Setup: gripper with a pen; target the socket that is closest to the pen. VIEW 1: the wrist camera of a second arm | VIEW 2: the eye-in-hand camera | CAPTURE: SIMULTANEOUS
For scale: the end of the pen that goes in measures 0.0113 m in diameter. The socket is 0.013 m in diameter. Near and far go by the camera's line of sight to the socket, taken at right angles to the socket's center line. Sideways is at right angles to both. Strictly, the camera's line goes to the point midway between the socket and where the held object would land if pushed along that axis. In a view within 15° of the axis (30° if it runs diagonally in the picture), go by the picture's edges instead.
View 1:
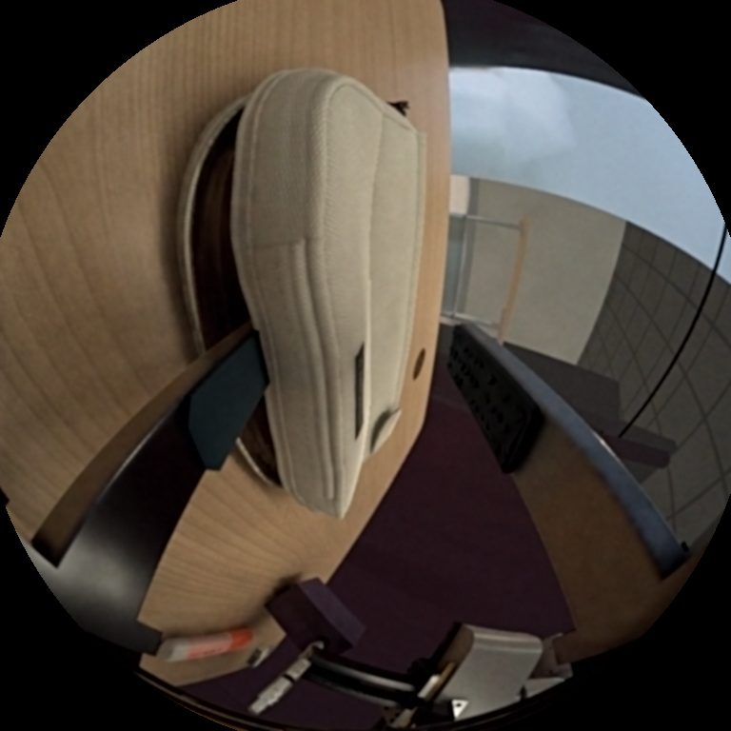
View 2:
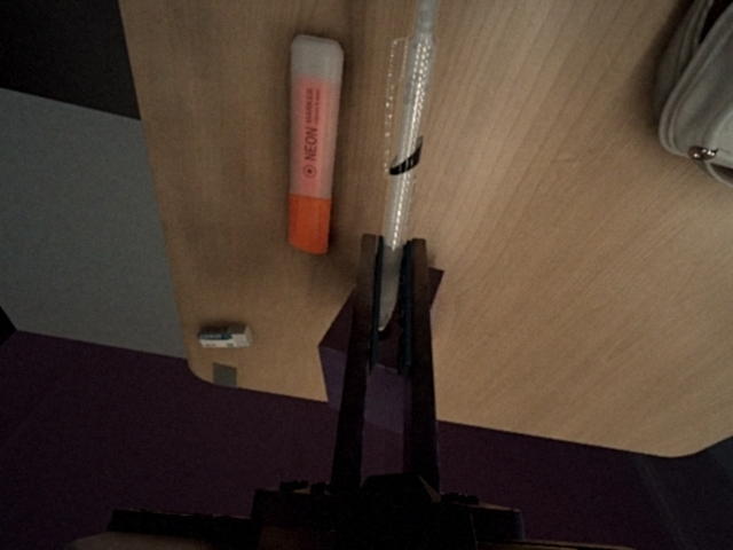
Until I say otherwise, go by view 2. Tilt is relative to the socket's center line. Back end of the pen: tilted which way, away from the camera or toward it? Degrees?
Toward the camera, 3°

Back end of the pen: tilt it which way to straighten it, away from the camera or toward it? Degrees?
Away from the camera, 3°

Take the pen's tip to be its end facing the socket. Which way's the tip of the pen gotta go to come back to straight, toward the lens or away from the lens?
Toward

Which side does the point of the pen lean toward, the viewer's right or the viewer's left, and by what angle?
The viewer's left, 5°

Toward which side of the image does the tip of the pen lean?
Left

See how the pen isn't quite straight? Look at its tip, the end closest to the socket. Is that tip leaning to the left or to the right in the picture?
Left
